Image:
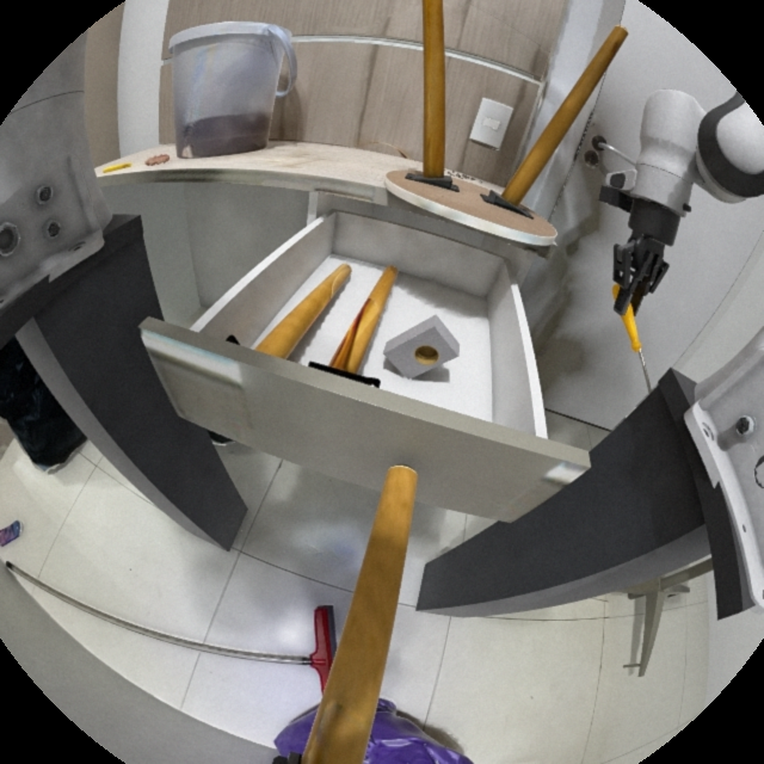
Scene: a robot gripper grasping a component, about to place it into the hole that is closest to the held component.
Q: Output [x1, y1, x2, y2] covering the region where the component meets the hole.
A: [270, 260, 590, 580]
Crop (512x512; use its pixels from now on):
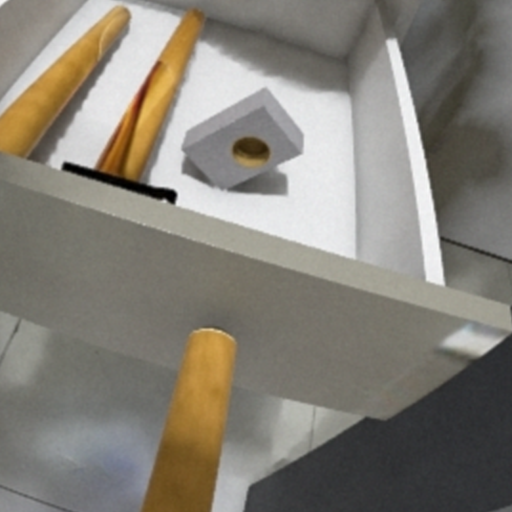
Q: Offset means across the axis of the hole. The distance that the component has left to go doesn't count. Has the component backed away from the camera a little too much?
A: No
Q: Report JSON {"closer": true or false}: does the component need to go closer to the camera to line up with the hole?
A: {"closer": false}
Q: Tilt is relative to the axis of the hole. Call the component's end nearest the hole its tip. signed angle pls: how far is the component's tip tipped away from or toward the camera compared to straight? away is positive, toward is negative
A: +6°
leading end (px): (213,333)
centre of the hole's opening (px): (250,152)
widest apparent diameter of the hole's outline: 38 px
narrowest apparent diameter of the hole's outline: 29 px
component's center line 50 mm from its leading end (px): (195,428)
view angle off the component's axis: 56°
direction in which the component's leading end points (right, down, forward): [0.19, -0.63, 0.75]
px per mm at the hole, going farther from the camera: 1.1
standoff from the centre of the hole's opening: 148.7 mm
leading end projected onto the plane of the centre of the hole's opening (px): (252,137)
